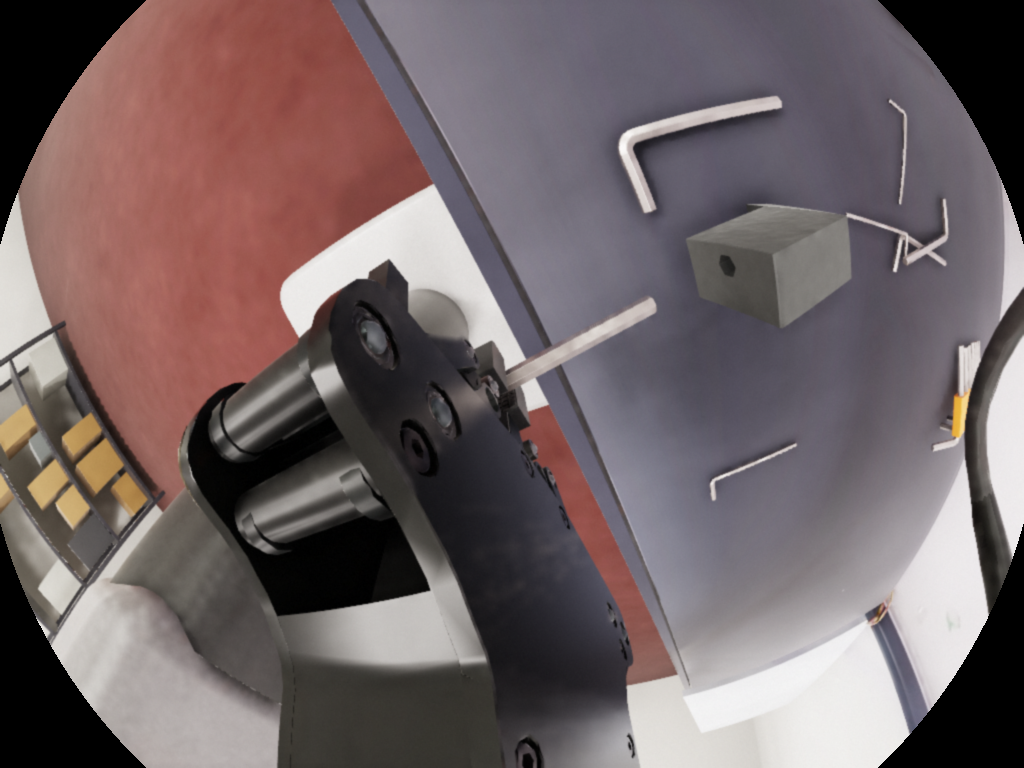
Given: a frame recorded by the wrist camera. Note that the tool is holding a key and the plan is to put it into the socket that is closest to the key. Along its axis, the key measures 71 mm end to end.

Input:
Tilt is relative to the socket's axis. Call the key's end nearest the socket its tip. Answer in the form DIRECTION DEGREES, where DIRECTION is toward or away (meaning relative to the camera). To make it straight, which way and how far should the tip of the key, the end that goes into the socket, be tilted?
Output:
away 5
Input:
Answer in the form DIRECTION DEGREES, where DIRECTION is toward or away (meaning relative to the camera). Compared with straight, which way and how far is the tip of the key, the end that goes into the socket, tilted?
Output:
toward 5
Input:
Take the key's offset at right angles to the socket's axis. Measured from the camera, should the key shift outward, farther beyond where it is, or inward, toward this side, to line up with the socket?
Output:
Inward
